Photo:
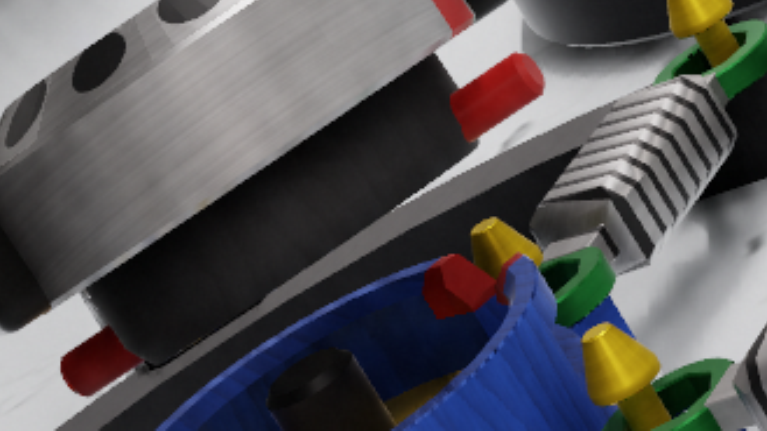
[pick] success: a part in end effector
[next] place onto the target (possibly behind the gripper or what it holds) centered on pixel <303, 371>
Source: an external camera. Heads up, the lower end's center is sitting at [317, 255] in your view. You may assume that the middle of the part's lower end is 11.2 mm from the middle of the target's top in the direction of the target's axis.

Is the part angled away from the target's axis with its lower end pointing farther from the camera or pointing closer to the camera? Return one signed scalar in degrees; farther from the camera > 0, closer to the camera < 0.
-15
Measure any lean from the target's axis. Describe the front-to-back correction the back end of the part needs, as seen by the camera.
Leaning toward the camera
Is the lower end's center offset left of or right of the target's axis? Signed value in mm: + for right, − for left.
8.7
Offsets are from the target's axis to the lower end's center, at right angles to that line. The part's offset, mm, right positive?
8.7 mm
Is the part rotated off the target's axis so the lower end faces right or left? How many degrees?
2° right
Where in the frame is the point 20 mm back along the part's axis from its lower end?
[223, 115]
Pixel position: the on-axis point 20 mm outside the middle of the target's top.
[217, 233]
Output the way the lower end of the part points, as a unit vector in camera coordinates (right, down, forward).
[0.56, 0.83, -0.01]
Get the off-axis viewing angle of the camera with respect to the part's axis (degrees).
89
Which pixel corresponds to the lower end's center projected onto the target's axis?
[255, 294]
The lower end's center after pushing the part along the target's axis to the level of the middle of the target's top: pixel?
[366, 332]
